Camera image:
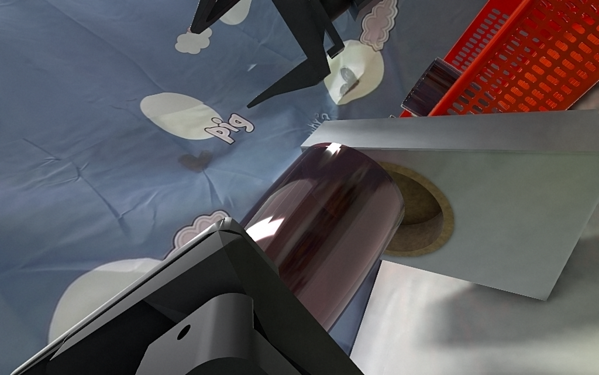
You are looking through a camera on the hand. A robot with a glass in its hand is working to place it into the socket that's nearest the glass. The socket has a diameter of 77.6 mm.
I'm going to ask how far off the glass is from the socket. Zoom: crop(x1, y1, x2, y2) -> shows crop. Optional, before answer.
crop(220, 30, 500, 310)
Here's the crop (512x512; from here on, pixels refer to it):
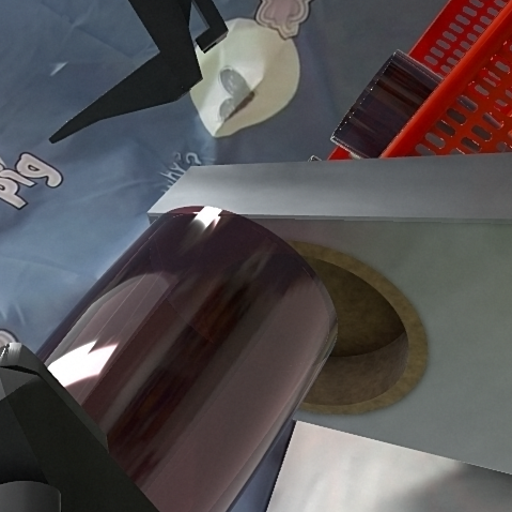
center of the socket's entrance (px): [295, 336]
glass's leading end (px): [230, 295]
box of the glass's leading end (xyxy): [144, 205, 337, 370]
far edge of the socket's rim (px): [264, 388]
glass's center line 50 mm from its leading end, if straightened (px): [168, 401]

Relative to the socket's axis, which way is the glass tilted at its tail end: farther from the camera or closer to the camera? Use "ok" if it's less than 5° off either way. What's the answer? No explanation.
farther

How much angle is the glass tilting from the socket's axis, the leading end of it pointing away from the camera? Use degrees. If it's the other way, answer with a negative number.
-9

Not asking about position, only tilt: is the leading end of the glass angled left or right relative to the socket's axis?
right

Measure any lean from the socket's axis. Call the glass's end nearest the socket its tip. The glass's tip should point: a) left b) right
a

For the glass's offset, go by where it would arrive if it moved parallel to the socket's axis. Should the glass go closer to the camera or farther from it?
Farther

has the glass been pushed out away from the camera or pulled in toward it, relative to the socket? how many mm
pulled in toward the camera, 18.3 mm
